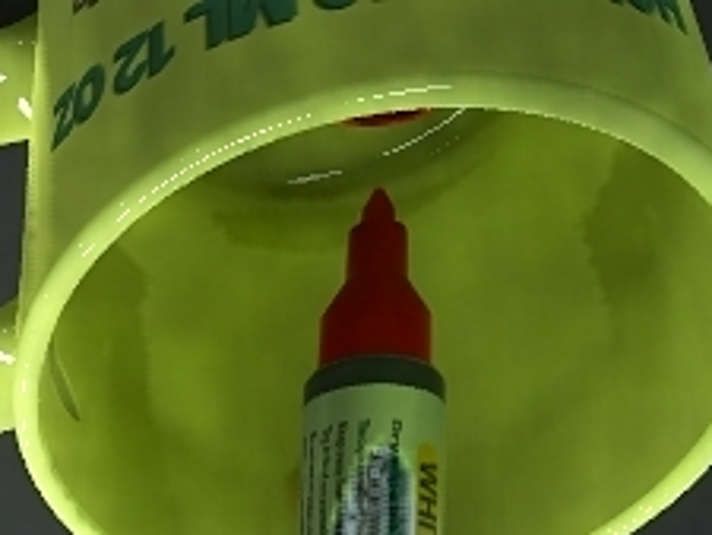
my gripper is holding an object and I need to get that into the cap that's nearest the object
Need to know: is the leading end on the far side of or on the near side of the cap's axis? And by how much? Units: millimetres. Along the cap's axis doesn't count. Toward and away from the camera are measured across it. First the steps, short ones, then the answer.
Leading end at (378, 189), cap at (380, 98)
Gap along the axis ≈ 13.6 mm
Pushed straight in, it lands at (381, 82)
Its miss has a component of 16.1 px to the near side
Scale that way ≈ 3.38 px/mm
Offset = 16.1 / 3.38 = 4.8 mm
=> near side, 4.8 mm
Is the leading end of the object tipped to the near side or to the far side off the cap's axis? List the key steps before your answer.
If it were straight, the object would be seen about 70° from end-on
It's seen about 59° from end-on
Its tail end leans 70 - 59 = 11° to the near side, so its leading end points to the far side
=> far side
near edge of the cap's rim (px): (380, 72)
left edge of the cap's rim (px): (322, 103)
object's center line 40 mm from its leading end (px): (371, 484)
